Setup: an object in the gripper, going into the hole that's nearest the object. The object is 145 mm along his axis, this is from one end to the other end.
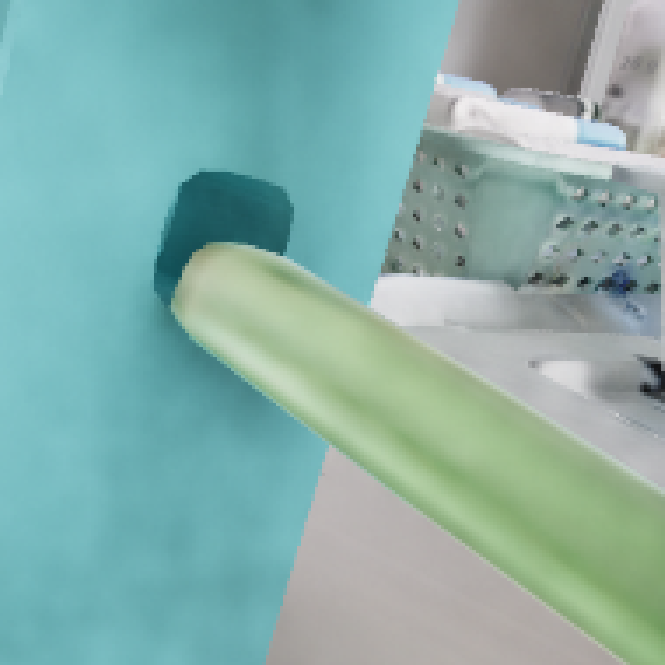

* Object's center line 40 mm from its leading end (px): [566, 518]
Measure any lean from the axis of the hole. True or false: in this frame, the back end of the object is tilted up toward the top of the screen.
False
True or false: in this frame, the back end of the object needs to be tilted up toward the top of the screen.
True
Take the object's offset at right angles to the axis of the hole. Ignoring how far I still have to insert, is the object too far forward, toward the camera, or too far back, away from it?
It's too far forward.
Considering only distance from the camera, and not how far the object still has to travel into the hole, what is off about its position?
It is too close to the camera
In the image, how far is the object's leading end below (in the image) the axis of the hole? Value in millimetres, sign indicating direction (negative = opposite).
3.6
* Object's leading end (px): [212, 277]
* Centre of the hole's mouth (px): [227, 245]
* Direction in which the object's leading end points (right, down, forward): [-0.72, -0.48, 0.50]
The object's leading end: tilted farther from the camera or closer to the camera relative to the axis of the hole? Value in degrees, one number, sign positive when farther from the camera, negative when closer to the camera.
-7
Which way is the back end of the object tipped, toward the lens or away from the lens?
Away from the lens
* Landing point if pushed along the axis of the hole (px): [189, 268]
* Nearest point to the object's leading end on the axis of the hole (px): [250, 253]
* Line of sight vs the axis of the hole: 49°
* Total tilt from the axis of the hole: 12°
